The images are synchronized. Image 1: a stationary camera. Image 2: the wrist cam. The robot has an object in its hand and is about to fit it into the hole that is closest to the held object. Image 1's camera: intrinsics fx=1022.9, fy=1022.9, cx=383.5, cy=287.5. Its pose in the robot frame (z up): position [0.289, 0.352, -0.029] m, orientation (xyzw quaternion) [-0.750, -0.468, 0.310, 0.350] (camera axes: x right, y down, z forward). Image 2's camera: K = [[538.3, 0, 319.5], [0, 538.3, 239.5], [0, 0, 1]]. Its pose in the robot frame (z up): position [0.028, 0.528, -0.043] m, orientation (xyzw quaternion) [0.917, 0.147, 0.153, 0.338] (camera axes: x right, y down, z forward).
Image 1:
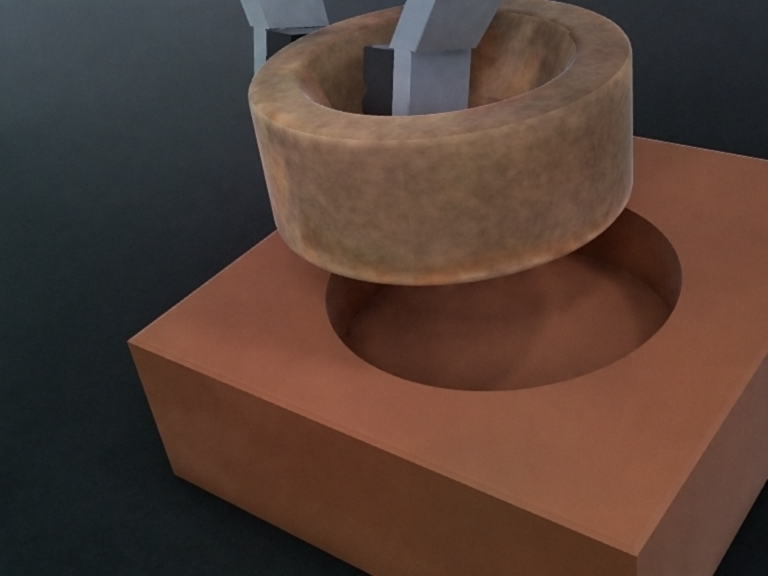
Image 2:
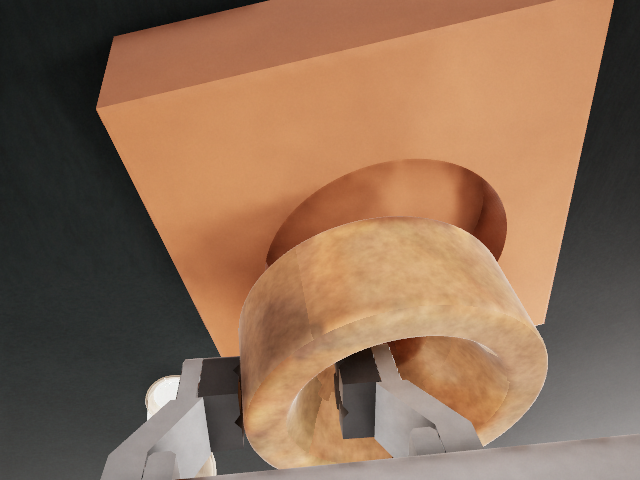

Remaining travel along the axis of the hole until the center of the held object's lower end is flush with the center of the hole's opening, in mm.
19.3 mm
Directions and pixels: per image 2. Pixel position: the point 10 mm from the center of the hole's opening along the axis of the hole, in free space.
(396, 285)
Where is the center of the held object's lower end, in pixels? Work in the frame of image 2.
(371, 317)
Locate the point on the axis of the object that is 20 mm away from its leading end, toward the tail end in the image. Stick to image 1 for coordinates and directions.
(441, 108)
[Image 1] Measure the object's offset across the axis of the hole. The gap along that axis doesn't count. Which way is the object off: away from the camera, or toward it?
away
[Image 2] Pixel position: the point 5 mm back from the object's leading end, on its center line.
(375, 330)
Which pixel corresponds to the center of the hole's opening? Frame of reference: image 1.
(499, 275)
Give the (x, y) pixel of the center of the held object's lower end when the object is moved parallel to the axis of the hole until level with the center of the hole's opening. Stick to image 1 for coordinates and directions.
(459, 265)
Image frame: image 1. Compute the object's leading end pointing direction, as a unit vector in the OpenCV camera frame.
[0.13, 0.84, 0.53]
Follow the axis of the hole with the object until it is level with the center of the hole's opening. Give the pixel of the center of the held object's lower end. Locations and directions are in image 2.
(356, 271)
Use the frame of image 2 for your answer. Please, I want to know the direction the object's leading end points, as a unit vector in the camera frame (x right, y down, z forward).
[-0.16, -0.65, 0.75]
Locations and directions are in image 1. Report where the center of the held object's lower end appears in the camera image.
(450, 192)
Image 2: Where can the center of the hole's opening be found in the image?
(387, 262)
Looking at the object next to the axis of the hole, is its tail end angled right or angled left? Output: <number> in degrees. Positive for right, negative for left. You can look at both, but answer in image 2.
-0.9
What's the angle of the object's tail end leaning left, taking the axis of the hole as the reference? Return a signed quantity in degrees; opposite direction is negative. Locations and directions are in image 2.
+0.9
